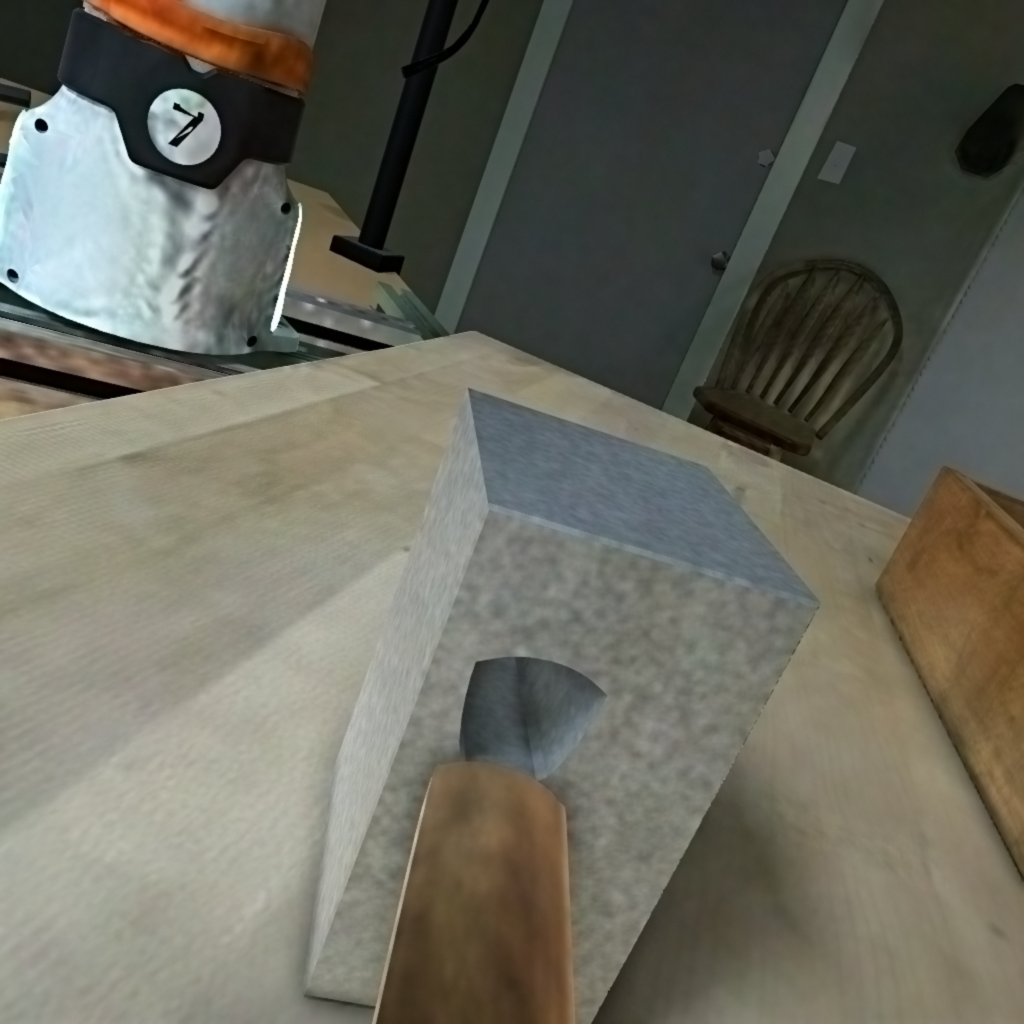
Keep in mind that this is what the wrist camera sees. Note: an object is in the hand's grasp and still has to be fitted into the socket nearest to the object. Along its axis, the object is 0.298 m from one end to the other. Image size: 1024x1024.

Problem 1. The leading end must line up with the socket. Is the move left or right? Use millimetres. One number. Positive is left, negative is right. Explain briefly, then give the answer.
Leading end at (483, 820), socket at (525, 718)
Gap along the axis ≈ 11.8 mm
Pushed straight in, it lands at (476, 740)
Its miss has a component of 51.3 px left
Scale that way ≈ 9.52 px/mm
Offset = 51.3 / 9.52 = 5.4 mm
Answer: -5.4
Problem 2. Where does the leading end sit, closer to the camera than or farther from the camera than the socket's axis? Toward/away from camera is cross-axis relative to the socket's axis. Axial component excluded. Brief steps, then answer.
Leading end at (483, 820), socket at (525, 718)
Gap along the axis ≈ 11.8 mm
Pushed straight in, it lands at (476, 740)
Its miss has a component of 14.9 px farther from the camera
Scale that way ≈ 7.8 px/mm
Offset = 14.9 / 7.8 = 1.9 mm
Answer: farther
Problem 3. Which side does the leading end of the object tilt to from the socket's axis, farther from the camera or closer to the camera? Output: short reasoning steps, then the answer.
Leading end at (483, 820)
10 mm back along its center line: (474, 903)
If it were straight, that would be at (491, 905)
The difference has a component of 3.2 px closer to the camera
At about 8.95 px/mm, that's 3.2 / 8.95 = 0.4 mm
Its rear end leans asin(0.4 / 10) = 2° that way, so its leading end points farther from the camera
Answer: farther
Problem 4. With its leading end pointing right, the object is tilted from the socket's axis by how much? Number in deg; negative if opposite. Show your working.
Leading end at (483, 820)
10 mm back along its center line: (474, 903)
If it were straight, that would be at (491, 905)
The difference has a component of 16.3 px left
At about 12.06 px/mm, that's 16.3 / 12.06 = 1.4 mm
Its rear end leans asin(1.4 / 10) = 8° that way, so its leading end points right
Answer: 8
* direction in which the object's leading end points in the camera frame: [0.05, -0.37, 0.93]
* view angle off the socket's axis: 37°
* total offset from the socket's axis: 5.7 mm
